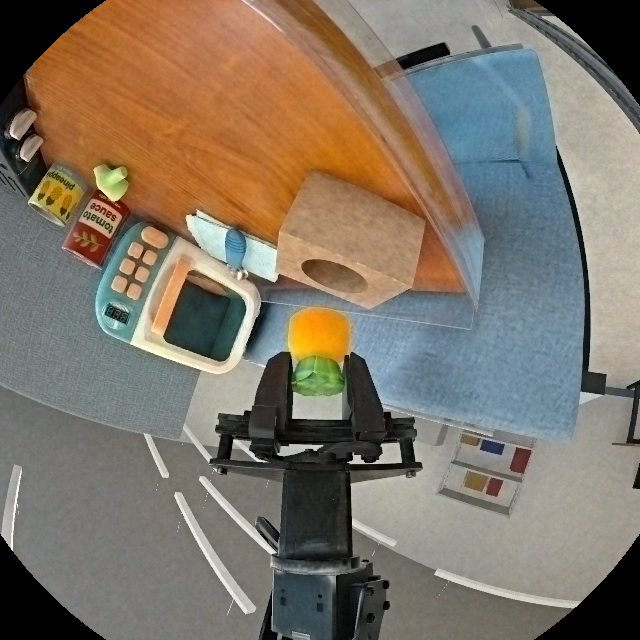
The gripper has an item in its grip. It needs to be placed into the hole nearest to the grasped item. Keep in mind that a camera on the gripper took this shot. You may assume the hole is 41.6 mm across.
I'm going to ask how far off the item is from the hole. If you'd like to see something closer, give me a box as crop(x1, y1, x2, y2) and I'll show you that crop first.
crop(230, 260, 430, 460)
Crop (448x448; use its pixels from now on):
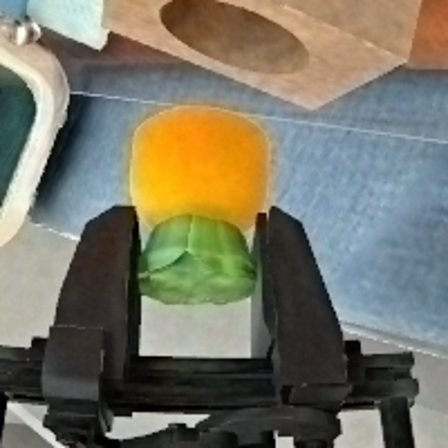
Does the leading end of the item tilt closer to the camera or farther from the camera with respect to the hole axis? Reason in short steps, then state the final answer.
If it were straight, the item would be seen about 79° from end-on
It's seen about 61° from end-on
Its back end leans 79 - 61 = 18° closer to the camera, so its leading end points farther from the camera
So: farther
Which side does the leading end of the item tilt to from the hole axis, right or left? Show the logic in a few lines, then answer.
Leading end at (202, 140)
30 mm back along its center line: (196, 244)
If it were straight, that would be at (165, 244)
The difference has a component of 28.0 px right
At about 3.87 px/mm, that's 28.0 / 3.87 = 7.2 mm
Its back end leans asin(7.2 / 30) = 14° that way, so its leading end points left
So: left
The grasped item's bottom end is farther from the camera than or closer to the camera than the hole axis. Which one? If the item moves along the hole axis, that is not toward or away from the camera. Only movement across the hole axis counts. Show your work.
Leading end at (202, 140), hole at (233, 39)
Gap along the axis ≈ 25.8 mm
Pushed straight in, it lands at (231, 56)
Its miss has a component of 16.5 px farther from the camera
Scale that way ≈ 1.29 px/mm
Offset = 16.5 / 1.29 = 12.8 mm
So: farther
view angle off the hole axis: 68°
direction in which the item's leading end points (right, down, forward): [0.05, -0.87, 0.50]
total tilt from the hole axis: 23°
